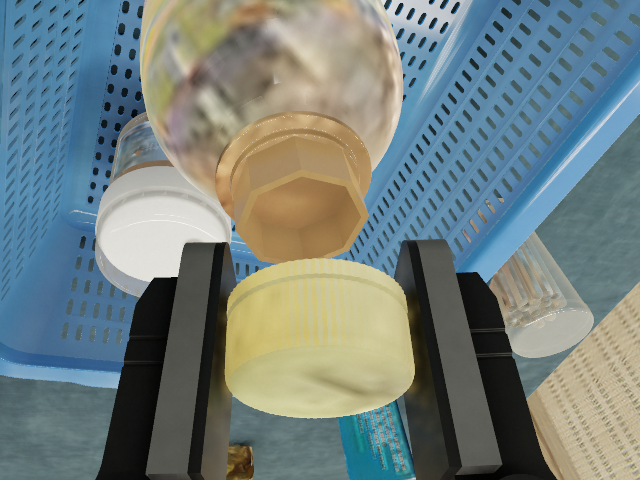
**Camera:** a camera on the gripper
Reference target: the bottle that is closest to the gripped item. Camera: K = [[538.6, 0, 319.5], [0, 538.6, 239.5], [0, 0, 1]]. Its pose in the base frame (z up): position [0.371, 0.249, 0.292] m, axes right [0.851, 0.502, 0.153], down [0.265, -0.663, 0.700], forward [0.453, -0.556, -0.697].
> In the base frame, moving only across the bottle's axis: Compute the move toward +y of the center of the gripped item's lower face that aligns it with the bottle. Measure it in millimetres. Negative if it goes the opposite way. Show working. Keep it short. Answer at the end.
Move to the right ≈ 0.5 mm, along [0.80, 0.60, 0.00]
Move further from the camera ≈ -4.5 mm, along [0.60, -0.80, 0.00]
y: 0.5 × 0.6 + -4.5 × -0.8 = 3.9 mm
Answer: 3.9
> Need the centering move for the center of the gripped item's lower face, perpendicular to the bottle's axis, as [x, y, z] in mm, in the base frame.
[-2.3, 3.9, 0.0]
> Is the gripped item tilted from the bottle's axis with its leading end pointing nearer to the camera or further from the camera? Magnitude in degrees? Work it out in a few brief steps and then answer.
If it were straight, the gripped item would be seen about 53° from end-on
It's seen about 60° from end-on
Its rear end leans 60 - 53 = 7° further from the camera, so its leading end points nearer to the camera
Answer: Nearer, 7°
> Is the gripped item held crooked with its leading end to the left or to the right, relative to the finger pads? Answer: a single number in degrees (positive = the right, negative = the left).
0
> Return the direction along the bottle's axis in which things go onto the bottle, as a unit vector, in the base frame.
[0.00, 0.00, -1.00]
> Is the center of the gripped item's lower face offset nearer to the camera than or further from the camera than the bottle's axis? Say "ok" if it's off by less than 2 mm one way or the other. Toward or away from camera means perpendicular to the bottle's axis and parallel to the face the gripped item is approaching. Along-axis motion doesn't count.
Further
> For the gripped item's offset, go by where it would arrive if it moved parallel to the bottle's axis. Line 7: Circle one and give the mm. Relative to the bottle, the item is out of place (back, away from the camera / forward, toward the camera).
Back, away from the camera, 4.5 mm
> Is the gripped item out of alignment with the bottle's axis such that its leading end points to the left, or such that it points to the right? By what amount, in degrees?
Right, 8°
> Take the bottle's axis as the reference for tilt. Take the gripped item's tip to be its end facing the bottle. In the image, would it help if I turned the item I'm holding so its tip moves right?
No
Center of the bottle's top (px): (303, 223)
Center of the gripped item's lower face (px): (316, 308)
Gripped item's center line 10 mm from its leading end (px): (318, 363)
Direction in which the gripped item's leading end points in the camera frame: [-0.03, -0.80, 0.60]
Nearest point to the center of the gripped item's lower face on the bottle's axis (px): (316, 291)
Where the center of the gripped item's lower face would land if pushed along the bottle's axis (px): (304, 240)
